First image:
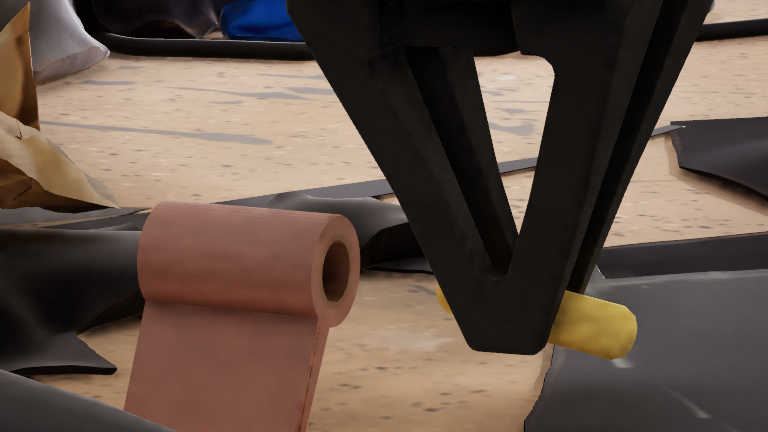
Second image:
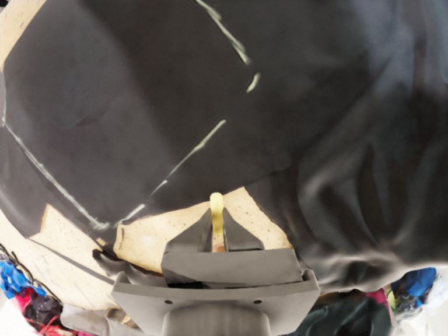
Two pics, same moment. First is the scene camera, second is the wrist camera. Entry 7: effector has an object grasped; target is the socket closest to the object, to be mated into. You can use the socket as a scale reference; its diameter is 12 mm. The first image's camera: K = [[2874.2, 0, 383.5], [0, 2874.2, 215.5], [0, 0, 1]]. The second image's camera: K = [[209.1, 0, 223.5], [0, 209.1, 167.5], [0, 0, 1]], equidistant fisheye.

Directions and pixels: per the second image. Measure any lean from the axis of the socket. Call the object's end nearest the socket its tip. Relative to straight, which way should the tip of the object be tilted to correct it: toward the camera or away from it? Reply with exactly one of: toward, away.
away
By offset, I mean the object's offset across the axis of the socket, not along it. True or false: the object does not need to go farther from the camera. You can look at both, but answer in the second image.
True
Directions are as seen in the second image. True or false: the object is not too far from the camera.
False
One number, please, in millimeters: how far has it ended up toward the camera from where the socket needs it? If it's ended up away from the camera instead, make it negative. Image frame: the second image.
-1.5 mm
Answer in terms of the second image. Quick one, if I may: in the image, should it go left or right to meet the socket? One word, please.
right
